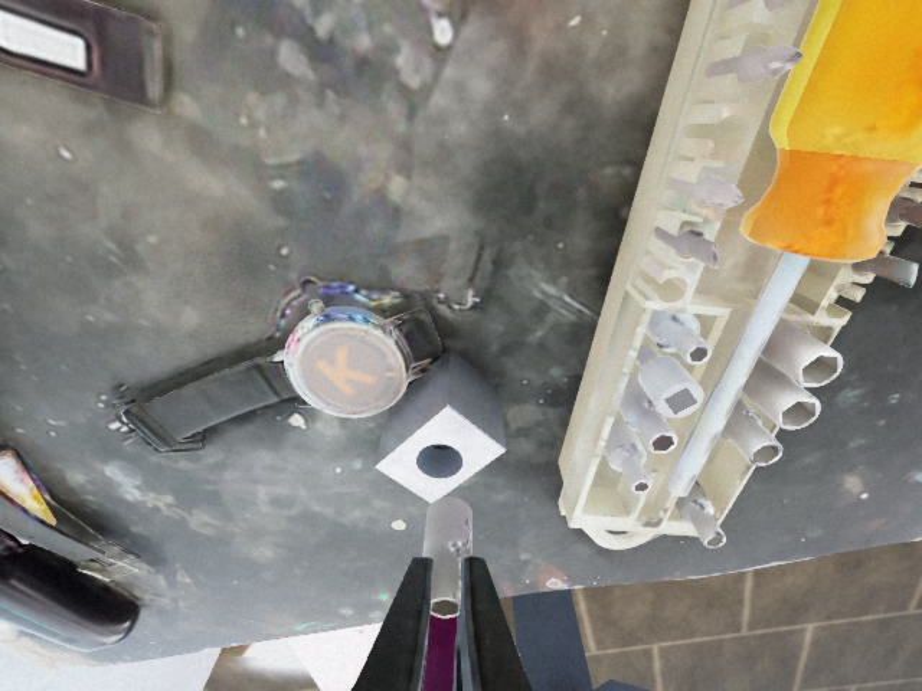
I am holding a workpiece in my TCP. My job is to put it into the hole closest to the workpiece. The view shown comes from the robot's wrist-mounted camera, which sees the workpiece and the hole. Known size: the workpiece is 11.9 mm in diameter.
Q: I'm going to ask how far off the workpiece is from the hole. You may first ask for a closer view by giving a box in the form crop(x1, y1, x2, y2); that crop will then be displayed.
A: crop(330, 370, 610, 650)
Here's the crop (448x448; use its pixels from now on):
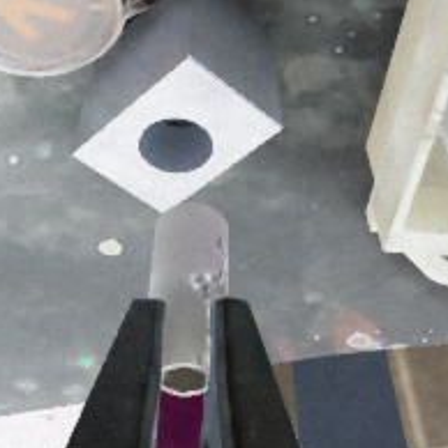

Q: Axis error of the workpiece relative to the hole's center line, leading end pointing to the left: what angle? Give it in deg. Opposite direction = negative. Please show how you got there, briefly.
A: Leading end at (192, 225)
20 mm back along its center line: (186, 343)
If it were straight, that would be at (187, 343)
The difference has a component of 1.6 px to the left
At about 7.07 px/mm, that's 1.6 / 7.07 = 0.2 mm
Its rear end leans asin(0.2 / 20) = 1° that way, so its leading end points to the right
So: -1

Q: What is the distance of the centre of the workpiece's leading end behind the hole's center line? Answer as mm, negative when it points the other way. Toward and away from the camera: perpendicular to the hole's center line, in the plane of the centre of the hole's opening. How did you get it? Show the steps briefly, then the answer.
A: Leading end at (192, 225), hole at (175, 146)
Gap along the axis ≈ 20.0 mm
Pushed straight in, it lands at (195, 139)
Its miss has a component of 7.7 px toward the viewer
Scale that way ≈ 3.75 px/mm
Offset = 7.7 / 3.75 = 2.1 mm
So: -2.1

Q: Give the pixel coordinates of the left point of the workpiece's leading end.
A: (156, 223)

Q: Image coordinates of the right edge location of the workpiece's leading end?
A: (227, 227)

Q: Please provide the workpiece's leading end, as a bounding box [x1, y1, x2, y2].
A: [156, 200, 227, 248]
